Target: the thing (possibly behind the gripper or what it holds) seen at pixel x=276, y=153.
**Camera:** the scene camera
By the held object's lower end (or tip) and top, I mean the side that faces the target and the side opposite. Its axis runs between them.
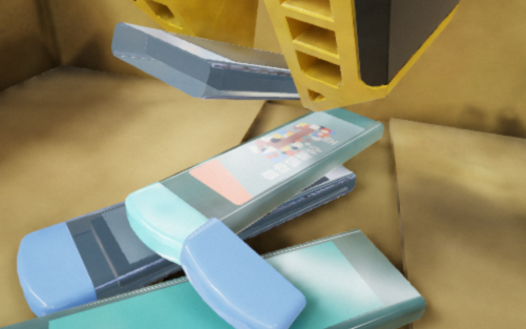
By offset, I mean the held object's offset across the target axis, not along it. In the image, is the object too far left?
Yes
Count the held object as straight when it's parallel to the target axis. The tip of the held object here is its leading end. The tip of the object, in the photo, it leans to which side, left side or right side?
left
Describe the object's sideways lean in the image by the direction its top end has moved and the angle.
Right, 13°
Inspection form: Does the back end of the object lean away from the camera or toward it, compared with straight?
The back end leans 12° away from the camera.
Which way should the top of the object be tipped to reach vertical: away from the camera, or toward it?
toward
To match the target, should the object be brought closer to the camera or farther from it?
Farther
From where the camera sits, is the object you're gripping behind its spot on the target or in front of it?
In front
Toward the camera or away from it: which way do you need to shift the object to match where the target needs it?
Away
